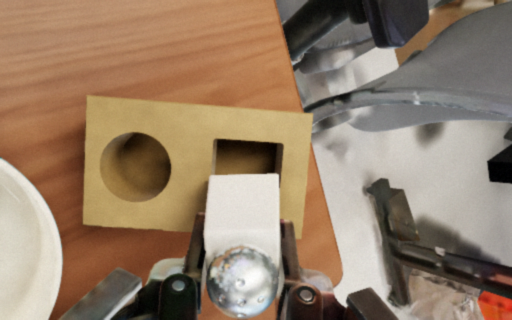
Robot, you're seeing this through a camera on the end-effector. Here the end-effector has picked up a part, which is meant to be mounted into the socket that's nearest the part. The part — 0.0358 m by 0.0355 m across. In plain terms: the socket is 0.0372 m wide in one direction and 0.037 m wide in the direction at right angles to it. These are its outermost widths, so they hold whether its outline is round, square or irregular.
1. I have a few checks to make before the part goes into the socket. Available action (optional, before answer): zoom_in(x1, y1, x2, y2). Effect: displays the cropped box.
zoom_in(110, 30, 400, 320)
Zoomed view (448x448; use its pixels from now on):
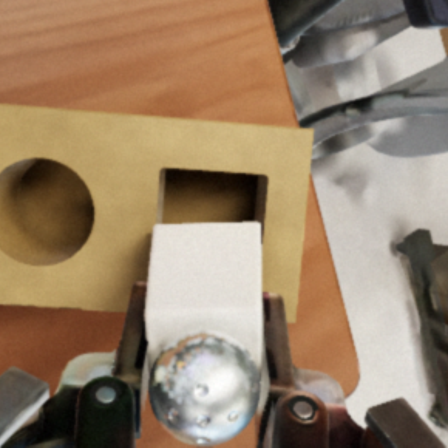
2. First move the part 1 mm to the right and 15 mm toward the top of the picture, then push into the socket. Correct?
Not yet. Tilt the part's tail end 10 degrees toward the top of the picture, pivoting on its leading end. Roll it 6 degrees clockwise, as seen from its tail end. Then make that move, and guide it straight in.
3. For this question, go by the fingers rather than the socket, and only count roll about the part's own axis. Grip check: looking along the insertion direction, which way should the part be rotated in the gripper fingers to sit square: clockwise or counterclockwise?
Clockwise
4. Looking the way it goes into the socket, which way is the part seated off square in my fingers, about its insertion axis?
Counterclockwise
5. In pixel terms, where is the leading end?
x=208, y=271
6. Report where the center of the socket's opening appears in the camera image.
x=210, y=225
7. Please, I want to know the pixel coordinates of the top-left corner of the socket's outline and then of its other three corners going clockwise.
x=159, y=166, x=268, y=175, x=259, y=281, x=152, y=274
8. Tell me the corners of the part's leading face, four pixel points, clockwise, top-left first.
x=153, y=222, x=260, y=220, x=260, y=318, x=158, y=320
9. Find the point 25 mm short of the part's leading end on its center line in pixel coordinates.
x=207, y=304
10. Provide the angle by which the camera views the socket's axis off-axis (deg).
9
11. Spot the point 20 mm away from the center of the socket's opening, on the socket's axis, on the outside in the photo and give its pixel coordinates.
x=211, y=235
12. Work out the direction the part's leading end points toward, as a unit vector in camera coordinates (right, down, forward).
[-0.02, -0.28, 0.96]
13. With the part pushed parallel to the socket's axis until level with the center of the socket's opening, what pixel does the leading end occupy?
x=208, y=269
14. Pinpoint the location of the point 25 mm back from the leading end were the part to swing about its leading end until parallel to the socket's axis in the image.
x=209, y=291
